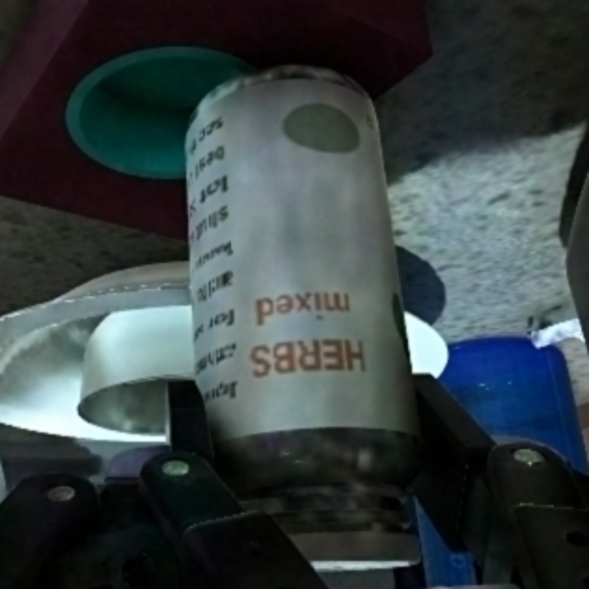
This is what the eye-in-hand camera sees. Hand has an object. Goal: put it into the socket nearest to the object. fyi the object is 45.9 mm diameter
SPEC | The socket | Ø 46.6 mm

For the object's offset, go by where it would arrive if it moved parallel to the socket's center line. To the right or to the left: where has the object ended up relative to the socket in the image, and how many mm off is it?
To the right, 26 mm
